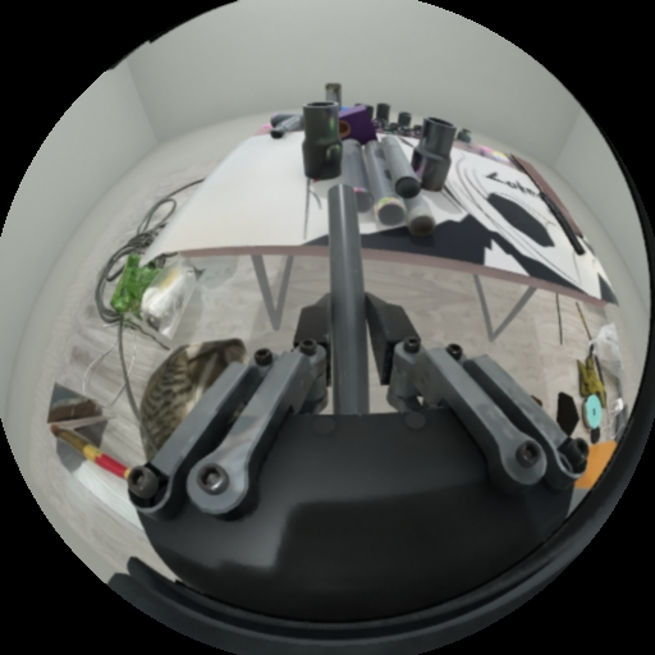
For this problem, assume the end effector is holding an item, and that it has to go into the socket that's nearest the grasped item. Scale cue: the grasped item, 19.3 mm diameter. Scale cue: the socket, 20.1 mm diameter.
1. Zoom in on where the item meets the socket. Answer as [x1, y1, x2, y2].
[190, 50, 430, 290]
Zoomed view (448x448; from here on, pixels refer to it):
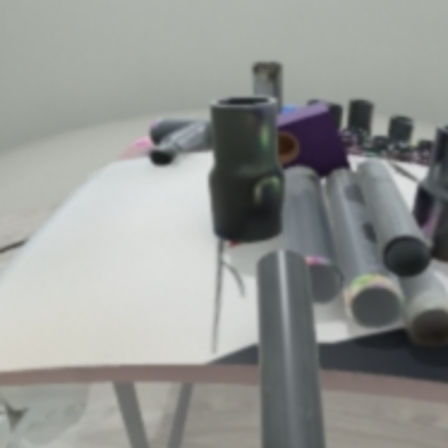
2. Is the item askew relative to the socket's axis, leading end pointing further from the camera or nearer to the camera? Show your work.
Leading end at (282, 267)
50 mm back along its center line: (289, 380)
If it were straight, that would be at (282, 356)
The difference has a component of 27.6 px further from the camera
At about 2.25 px/mm, that's 27.6 / 2.25 = 12.3 mm
Its tail end leans asin(12.3 / 50) = 14° that way, so its leading end points nearer to the camera
Final answer: Nearer
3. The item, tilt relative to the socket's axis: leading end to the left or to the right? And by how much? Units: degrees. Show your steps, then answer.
Leading end at (282, 267)
50 mm back along its center line: (289, 380)
If it were straight, that would be at (282, 356)
The difference has a component of 7.9 px to the right
At about 3.29 px/mm, that's 7.9 / 3.29 = 2.4 mm
Its tail end leans asin(2.4 / 50) = 3° that way, so its leading end points to the left
Final answer: 3° left
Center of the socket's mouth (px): (280, 147)
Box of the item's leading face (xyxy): [256, 249, 308, 283]
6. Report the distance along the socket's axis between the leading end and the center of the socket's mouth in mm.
Can't tell exactly from this far: roughly 137 to 169 mm. A closer look would help.
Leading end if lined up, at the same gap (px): (281, 264)
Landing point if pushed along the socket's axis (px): (280, 149)
